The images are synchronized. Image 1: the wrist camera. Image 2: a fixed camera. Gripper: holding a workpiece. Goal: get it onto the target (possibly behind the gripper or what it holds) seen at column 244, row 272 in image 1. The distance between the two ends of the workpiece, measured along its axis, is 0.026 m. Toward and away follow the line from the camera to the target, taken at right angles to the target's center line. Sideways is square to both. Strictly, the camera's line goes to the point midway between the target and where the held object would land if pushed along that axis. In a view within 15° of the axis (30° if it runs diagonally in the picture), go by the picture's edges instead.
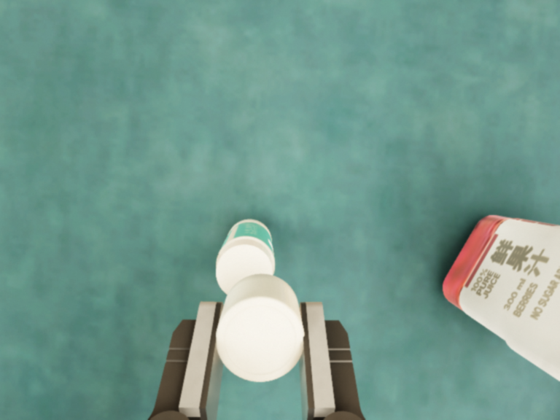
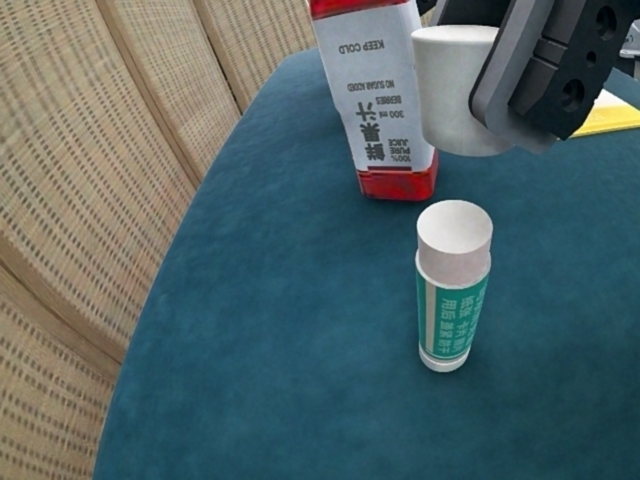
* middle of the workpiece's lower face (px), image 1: (261, 310)
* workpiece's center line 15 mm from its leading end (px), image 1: (260, 326)
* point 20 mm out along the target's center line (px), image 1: (242, 284)
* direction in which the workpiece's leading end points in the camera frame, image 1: [-0.03, -0.12, 0.99]
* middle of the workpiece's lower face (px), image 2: (469, 132)
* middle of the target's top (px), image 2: (454, 223)
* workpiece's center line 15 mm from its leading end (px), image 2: (468, 76)
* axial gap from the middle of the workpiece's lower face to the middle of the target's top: 23.5 mm
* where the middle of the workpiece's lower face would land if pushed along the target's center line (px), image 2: (468, 203)
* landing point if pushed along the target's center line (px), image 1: (261, 292)

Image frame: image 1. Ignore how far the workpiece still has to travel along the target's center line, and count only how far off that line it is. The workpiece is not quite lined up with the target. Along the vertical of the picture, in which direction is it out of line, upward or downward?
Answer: Downward

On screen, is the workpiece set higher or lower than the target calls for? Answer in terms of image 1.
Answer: lower

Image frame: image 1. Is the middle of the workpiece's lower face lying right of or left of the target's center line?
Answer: right

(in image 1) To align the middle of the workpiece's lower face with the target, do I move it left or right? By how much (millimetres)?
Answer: 6.6 mm left

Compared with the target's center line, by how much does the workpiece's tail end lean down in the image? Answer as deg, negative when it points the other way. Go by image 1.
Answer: +2.3

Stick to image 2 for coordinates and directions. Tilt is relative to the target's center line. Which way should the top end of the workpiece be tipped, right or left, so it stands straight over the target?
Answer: It should be tipped left.

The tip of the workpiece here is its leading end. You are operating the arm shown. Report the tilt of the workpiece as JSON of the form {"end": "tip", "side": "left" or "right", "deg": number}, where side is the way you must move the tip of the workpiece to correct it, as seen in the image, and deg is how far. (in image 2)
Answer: {"end": "tip", "side": "right", "deg": 2.3}
